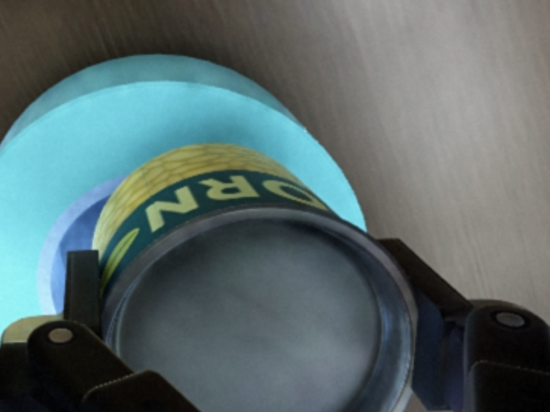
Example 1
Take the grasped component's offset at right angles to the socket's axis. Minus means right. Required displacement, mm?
16 mm

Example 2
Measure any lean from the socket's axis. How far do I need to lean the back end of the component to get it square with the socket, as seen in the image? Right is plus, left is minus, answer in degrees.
-4.3°

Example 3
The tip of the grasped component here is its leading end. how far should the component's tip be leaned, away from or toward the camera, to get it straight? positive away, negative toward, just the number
-2.0°

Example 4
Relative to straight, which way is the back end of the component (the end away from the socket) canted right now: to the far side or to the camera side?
Camera side

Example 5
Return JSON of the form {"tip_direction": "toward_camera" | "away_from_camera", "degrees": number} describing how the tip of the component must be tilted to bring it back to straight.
{"tip_direction": "toward_camera", "degrees": 2.0}

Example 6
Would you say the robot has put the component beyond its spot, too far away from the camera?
No

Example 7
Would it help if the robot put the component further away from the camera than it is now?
Yes

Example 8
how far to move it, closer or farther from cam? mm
farther, 18 mm
